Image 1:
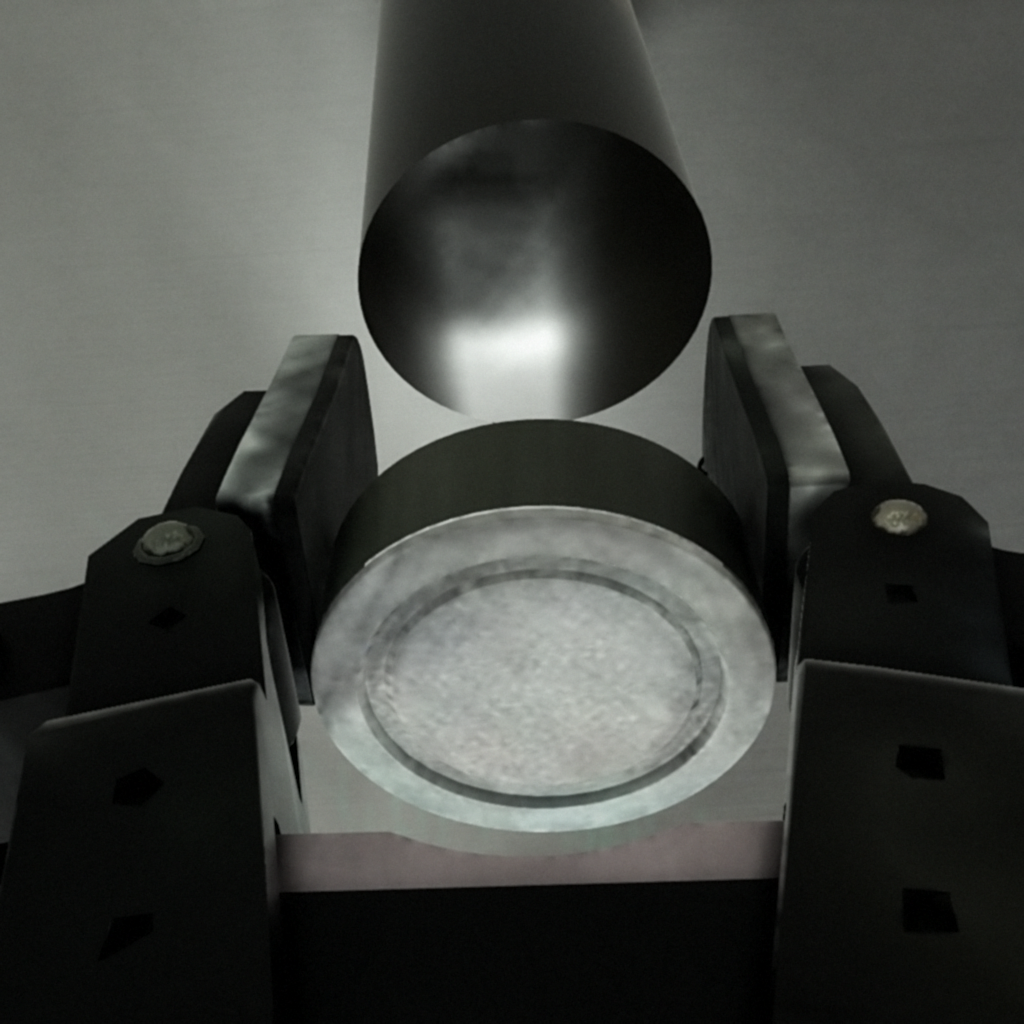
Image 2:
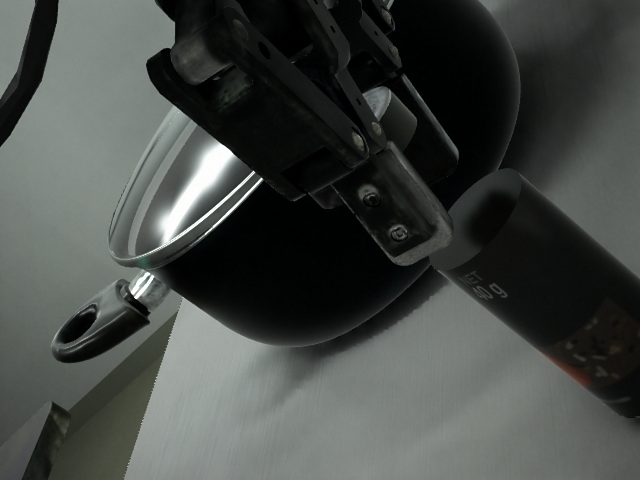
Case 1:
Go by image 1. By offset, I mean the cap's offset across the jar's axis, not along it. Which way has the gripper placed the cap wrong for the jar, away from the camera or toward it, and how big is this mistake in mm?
Away from the camera, 9 mm.
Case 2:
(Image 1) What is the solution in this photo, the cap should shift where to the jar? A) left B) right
B
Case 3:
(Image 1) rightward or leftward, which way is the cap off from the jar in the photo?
leftward
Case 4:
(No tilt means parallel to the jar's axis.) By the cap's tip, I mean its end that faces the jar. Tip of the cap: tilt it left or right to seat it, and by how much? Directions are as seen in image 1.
Left by 3°
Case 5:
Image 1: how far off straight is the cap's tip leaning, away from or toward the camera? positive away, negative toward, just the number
+6°
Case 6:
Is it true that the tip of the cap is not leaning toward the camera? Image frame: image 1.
Yes
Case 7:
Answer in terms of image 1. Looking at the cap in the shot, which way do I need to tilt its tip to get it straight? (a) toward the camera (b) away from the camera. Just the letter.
a
